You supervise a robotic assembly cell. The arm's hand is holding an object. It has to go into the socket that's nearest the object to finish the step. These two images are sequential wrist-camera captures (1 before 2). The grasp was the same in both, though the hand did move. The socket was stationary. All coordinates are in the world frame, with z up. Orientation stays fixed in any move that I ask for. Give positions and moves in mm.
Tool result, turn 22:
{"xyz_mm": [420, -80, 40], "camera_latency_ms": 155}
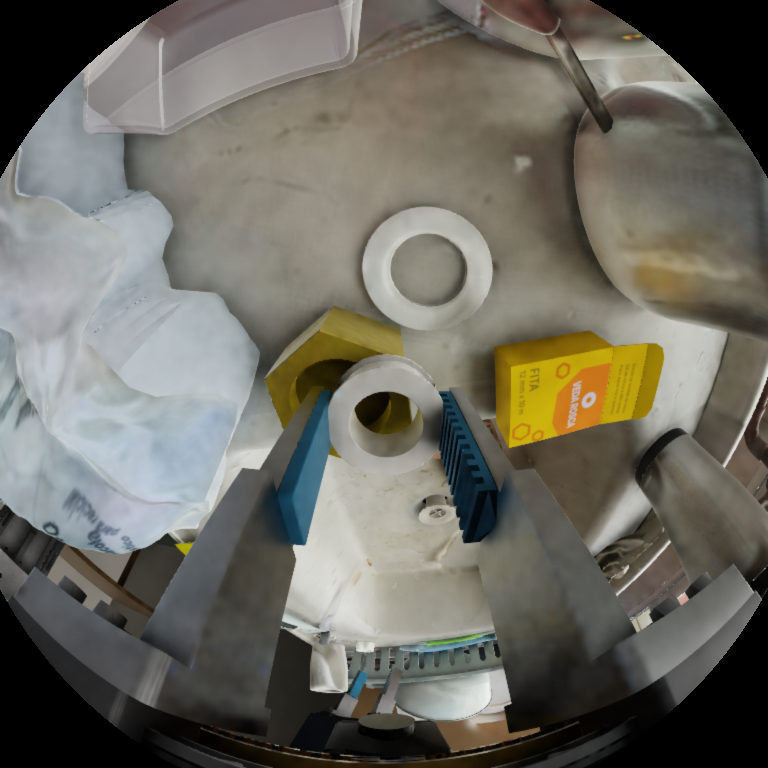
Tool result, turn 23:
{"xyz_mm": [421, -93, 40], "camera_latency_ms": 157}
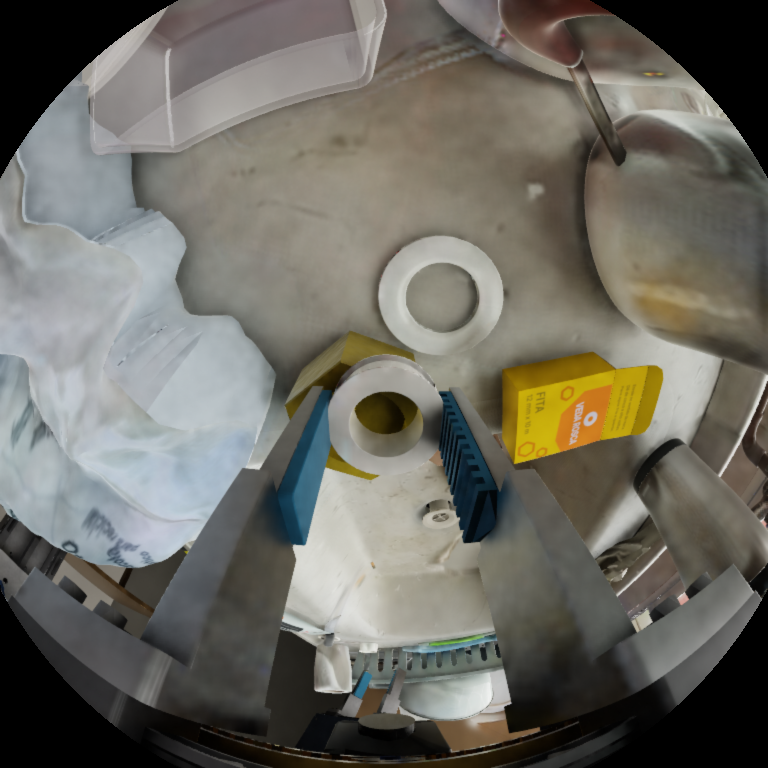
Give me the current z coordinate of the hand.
40 mm

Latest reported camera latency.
157 ms
